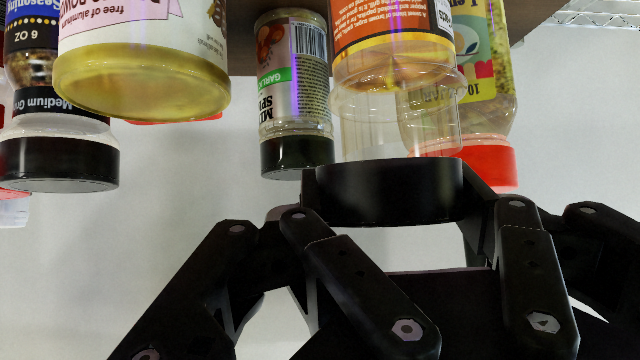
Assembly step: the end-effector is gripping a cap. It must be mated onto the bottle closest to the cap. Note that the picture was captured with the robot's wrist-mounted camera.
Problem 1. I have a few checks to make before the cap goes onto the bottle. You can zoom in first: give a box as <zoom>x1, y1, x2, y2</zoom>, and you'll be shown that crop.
<zoom>270, 0, 590, 320</zoom>
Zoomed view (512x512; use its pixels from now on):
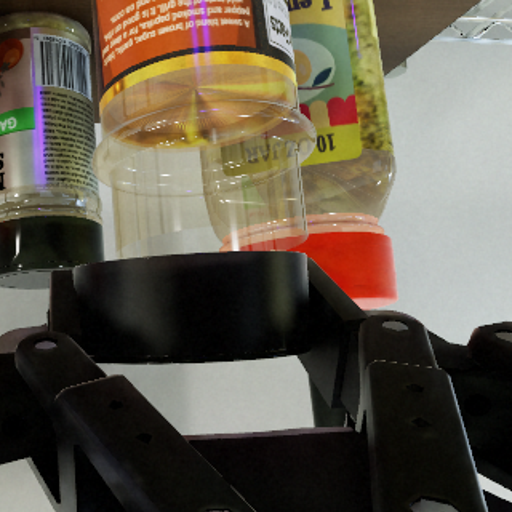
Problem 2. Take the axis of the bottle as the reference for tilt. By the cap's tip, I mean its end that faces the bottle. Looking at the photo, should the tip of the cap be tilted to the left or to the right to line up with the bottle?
To the left.
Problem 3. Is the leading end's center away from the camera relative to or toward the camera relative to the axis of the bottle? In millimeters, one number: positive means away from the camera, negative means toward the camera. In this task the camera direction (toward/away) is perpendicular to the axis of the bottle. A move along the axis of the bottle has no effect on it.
-2.3
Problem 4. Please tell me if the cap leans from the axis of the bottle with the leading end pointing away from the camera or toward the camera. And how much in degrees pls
7 degrees toward
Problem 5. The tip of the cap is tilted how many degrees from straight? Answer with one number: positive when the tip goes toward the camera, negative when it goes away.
+7°
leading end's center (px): (186, 262)
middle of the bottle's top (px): (201, 168)
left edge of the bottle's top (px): (98, 181)
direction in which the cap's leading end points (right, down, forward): [-0.05, -1.00, 0.04]
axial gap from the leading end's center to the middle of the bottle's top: 24.0 mm
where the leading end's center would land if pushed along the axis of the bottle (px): (177, 168)
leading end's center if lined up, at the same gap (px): (210, 262)
